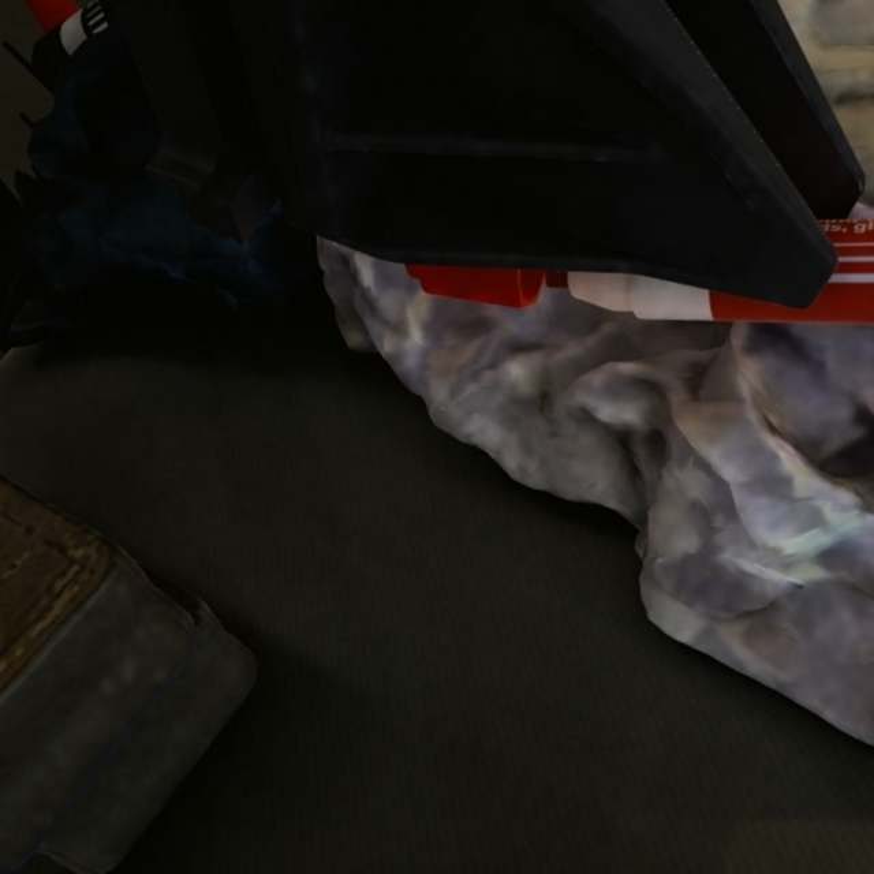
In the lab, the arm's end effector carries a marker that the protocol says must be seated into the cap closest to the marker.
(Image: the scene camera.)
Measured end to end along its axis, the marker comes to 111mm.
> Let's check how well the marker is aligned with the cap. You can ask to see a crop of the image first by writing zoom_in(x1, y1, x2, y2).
zoom_in(490, 210, 670, 390)
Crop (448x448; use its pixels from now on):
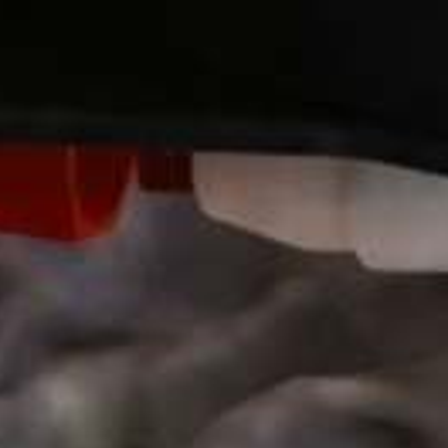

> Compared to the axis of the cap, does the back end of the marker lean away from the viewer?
no

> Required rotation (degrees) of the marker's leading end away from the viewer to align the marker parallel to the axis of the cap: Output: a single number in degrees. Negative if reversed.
-4

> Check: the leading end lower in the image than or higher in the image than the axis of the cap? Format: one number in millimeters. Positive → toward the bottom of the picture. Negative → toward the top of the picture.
1.4

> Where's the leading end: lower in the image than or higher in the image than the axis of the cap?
lower

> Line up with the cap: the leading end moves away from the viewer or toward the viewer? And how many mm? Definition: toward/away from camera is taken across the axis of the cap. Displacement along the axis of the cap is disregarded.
toward, 0.8 mm

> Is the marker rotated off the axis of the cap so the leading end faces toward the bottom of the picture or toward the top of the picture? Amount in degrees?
down, 6°

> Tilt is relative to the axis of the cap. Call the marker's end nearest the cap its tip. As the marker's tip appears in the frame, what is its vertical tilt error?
Tip tilted down

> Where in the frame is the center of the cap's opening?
(106, 135)

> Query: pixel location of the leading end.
(140, 158)

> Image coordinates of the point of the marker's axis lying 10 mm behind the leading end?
(261, 157)

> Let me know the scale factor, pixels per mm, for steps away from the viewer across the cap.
4.2

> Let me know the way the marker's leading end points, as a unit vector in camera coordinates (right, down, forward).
[-0.86, -0.09, 0.49]

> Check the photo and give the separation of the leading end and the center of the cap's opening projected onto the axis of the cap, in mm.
2.8 mm

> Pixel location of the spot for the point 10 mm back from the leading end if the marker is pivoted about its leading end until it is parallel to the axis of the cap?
(262, 172)

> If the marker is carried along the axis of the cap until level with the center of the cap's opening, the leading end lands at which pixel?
(107, 154)
